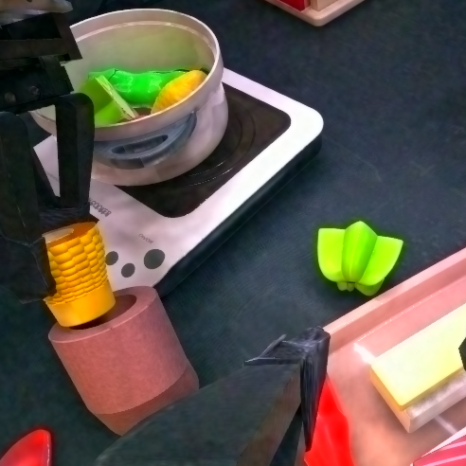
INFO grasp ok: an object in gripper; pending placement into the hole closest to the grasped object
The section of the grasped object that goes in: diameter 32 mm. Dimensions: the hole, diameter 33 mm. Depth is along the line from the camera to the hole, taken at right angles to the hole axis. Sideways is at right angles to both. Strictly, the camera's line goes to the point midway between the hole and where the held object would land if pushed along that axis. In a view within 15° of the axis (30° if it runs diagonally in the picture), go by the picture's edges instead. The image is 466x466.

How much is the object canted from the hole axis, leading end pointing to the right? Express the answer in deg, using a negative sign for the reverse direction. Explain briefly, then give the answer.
Leading end at [88, 312]
30 mm back along its center line: [61, 256]
If it were straight, that would be at [59, 256]
The difference has a component of 1.6 px to the right
At about 2.43 px/mm, that's 1.6 / 2.43 = 0.7 mm
Its rear end leans asin(0.7 / 30) = 1° that way, so its leading end points to the left
=> -1
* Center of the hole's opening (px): [103, 311]
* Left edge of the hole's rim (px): [68, 327]
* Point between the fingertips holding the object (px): [62, 280]
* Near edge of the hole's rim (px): [109, 321]
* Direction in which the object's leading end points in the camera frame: [0.24, 0.90, 0.38]
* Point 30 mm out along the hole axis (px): [75, 256]
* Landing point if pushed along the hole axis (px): [91, 318]
